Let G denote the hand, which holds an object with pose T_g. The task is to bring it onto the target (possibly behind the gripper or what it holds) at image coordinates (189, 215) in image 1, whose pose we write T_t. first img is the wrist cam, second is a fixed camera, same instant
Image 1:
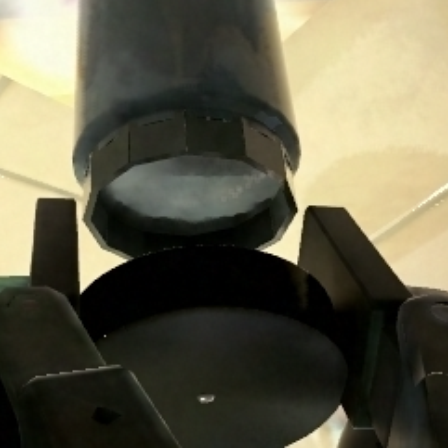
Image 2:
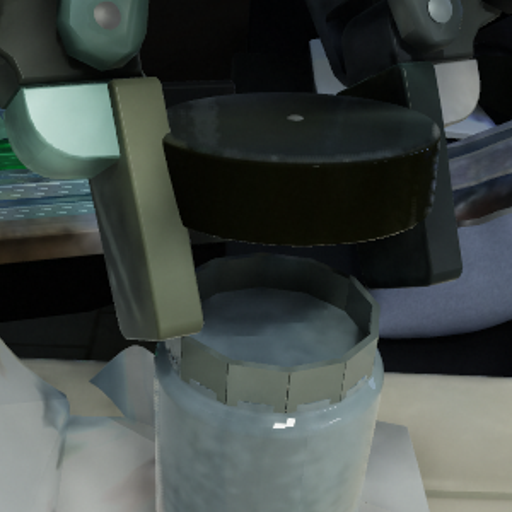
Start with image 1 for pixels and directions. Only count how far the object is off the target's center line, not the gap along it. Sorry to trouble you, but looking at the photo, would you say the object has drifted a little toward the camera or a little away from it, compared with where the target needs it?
away

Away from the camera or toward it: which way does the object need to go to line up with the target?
toward

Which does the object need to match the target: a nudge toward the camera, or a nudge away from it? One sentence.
It needs a nudge toward the camera.

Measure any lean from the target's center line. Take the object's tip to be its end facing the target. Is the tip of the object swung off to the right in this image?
No.

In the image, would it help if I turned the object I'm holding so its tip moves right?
Yes

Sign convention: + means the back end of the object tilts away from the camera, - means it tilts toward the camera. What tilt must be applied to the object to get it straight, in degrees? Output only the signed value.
+8
